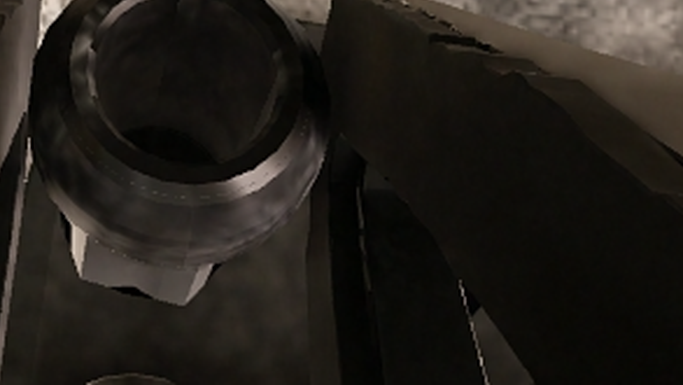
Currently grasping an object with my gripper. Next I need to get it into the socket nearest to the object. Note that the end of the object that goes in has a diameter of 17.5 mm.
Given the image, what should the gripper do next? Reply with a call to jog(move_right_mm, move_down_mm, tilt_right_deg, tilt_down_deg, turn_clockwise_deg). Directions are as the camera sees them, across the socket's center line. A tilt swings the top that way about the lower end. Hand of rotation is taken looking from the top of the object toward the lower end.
jog(0.5, -2.6, -4, 13, 0)
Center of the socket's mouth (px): (150, 202)
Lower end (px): (150, 207)
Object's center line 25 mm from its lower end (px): (181, 90)
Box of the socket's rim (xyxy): [58, 111, 241, 298]
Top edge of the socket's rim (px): (148, 110)
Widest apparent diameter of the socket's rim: 188 px
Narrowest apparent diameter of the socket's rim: 182 px
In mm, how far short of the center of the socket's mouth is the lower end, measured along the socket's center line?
Hard to tell from nearly end-on: roughly 10 to 25 mm. A look from the side would help.
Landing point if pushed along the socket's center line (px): (145, 229)
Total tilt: 14°
